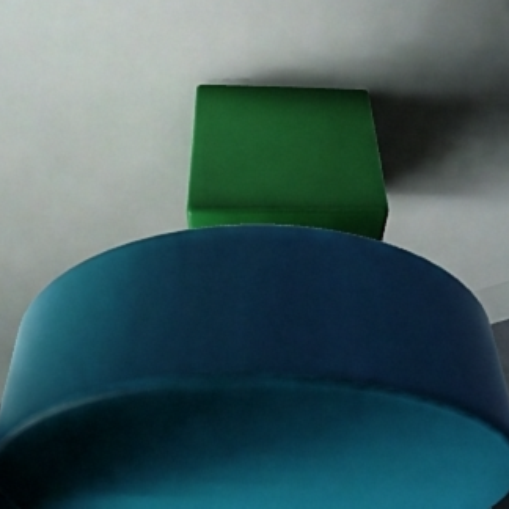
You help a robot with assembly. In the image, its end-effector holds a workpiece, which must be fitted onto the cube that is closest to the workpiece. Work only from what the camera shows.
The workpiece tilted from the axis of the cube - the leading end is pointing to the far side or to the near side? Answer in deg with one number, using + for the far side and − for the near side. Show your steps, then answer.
Leading end at [254, 358]
10 mm back along its center line: [255, 448]
If it were straight, that would be at [255, 447]
The difference has a component of 0.9 px to the far side
At about 3.77 px/mm, that's 0.9 / 3.77 = 0.2 mm
Its back end leans asin(0.2 / 10) = 1° that way, so its leading end points to the near side
Final answer: -1

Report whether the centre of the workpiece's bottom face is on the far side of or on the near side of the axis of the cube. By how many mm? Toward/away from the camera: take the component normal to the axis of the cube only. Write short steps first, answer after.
Leading end at [254, 358], cube at [284, 270]
Gap along the axis ≈ 19.9 mm
Pushed straight on, it lands at [254, 221]
Its miss has a component of 49.6 px to the near side
Scale that way ≈ 4.34 px/mm
Offset = 49.6 / 4.34 = 11.4 mm
Final answer: 11.4 mm to the near side

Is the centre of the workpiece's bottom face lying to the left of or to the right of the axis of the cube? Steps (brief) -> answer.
Leading end at [254, 358], cube at [284, 270]
Gap along the axis ≈ 19.9 mm
Pushed straight on, it lands at [254, 221]
Its miss has a component of 29.1 px left
Scale that way ≈ 7.22 px/mm
Offset = 29.1 / 7.22 = 4.0 mm
Final answer: Left
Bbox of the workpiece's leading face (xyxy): [21, 220, 489, 443]
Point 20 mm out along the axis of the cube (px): [289, 403]
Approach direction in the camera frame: [0.00, -0.73, 0.68]
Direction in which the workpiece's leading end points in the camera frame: [0.00, -0.75, 0.67]
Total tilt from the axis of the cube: 1 degree
